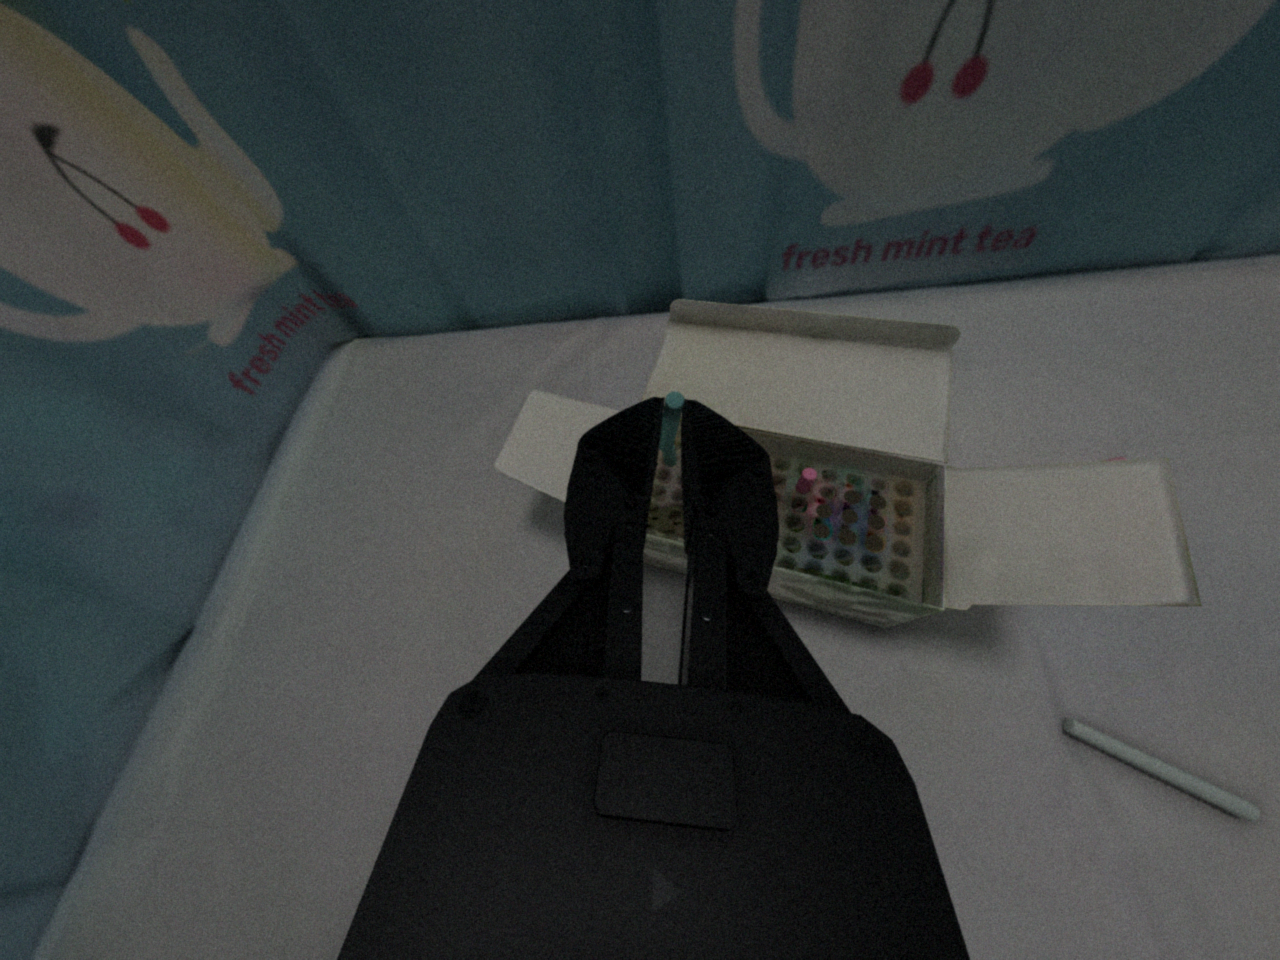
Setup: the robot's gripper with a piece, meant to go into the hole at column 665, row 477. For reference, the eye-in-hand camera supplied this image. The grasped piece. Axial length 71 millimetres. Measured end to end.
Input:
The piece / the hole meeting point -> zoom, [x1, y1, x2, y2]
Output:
[630, 390, 740, 500]
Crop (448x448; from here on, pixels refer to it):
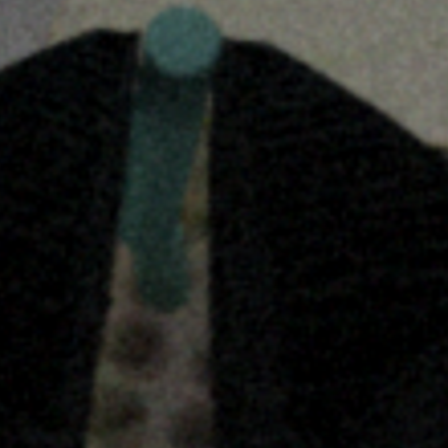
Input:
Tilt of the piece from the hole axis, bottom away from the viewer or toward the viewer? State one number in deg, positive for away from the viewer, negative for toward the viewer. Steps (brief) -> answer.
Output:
Bottom at (146,225)
50 mm back along its center line: (169,108)
If it were straight, that would be at (106,7)
The difference has a component of 99.8 px toward the viewer
At about 7.07 px/mm, that's 99.8 / 7.07 = 14.1 mm
Its upper end leans asin(14.1 / 50) = 16° that way, so its bottom points away from the viewer
Answer: 16
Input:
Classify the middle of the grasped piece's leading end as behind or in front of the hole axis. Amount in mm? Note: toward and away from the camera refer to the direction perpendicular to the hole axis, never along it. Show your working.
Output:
Bottom at (146,225), hole at (144,356)
Gap along the axis ≈ 27.6 mm
Pushed straight in, it lands at (162,314)
Its miss has a component of 38.3 px away from the viewer
Scale that way ≈ 5.67 px/mm
Offset = 38.3 / 5.67 = 6.8 mm
Answer: Behind, 6.8 mm
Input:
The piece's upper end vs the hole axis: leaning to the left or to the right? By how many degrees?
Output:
Right, 5°
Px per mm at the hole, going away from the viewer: 5.7
